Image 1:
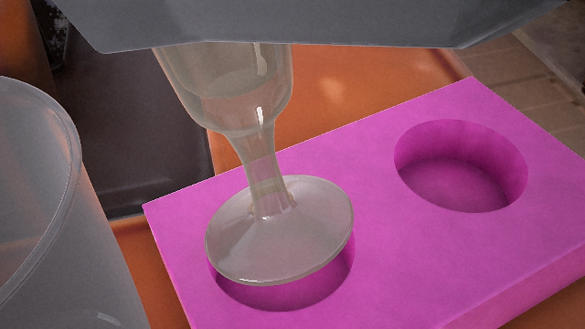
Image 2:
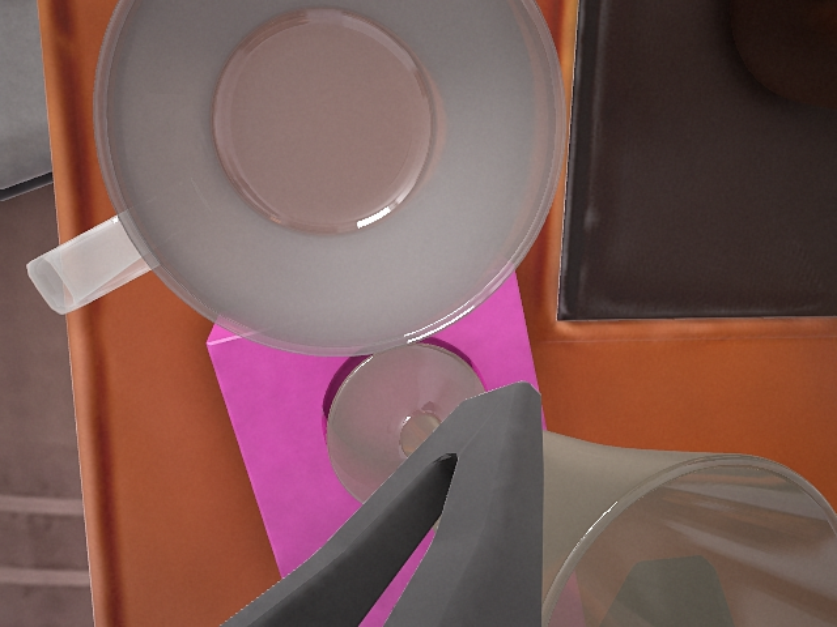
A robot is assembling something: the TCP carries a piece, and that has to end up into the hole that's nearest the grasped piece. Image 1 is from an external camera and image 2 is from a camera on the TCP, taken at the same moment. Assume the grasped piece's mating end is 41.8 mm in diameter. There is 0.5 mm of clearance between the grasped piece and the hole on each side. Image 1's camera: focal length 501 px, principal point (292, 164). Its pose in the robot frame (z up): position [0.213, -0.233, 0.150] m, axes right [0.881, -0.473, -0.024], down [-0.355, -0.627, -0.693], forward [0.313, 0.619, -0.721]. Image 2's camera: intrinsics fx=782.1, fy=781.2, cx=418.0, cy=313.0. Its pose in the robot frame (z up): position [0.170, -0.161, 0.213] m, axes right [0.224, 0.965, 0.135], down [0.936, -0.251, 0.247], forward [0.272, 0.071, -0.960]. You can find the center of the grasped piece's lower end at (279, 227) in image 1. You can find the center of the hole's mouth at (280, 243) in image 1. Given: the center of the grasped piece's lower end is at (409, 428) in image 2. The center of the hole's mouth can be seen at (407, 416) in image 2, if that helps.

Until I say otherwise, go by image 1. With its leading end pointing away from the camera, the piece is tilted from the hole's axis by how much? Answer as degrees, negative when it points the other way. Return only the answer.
-12
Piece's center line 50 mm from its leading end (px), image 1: (225, 62)
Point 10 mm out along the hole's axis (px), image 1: (279, 222)
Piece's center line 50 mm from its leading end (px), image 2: (504, 490)
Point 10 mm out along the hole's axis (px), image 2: (412, 431)
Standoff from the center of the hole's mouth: 8.1 mm
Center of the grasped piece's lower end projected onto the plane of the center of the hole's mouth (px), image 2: (405, 415)
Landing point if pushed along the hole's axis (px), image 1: (280, 244)
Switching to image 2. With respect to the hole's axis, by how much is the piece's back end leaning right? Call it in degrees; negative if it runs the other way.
+15
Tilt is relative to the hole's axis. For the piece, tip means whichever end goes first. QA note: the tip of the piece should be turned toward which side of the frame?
Right
